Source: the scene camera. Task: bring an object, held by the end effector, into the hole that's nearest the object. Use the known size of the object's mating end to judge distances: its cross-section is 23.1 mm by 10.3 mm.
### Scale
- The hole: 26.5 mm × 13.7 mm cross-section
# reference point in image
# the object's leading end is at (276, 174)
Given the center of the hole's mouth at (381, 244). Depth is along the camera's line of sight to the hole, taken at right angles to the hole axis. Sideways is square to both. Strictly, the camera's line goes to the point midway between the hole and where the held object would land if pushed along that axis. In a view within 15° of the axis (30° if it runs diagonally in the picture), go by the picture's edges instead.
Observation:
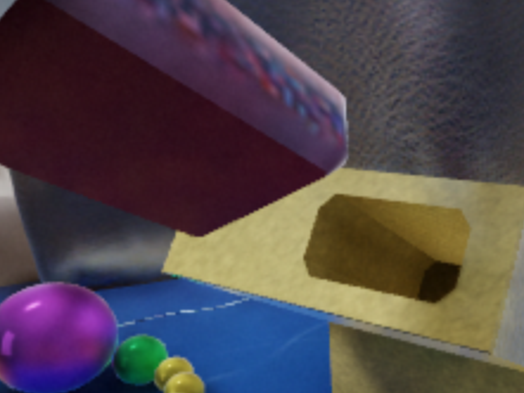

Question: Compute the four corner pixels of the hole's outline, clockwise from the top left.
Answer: (324, 191), (475, 211), (450, 307), (297, 274)

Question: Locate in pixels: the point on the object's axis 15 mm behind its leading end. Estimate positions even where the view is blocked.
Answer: (142, 101)

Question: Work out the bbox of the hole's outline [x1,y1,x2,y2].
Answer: [297, 191, 475, 307]

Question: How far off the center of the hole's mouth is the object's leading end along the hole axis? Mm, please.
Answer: 24 mm

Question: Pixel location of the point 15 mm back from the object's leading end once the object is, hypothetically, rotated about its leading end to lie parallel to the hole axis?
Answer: (158, 101)

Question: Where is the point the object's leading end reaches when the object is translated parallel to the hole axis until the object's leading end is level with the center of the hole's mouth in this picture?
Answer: (383, 240)

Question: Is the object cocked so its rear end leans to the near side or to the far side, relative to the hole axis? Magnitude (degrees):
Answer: 8.9 deg to the far side

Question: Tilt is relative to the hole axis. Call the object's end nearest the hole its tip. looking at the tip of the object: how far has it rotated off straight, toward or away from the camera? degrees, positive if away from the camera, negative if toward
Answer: -8.9°

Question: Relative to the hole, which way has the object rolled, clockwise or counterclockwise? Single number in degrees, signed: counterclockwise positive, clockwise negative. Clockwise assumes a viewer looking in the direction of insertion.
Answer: 24.8

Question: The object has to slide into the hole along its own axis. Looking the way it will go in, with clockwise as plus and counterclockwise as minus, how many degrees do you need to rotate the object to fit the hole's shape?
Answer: +24.8°

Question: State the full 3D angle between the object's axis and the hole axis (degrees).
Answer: 9.3
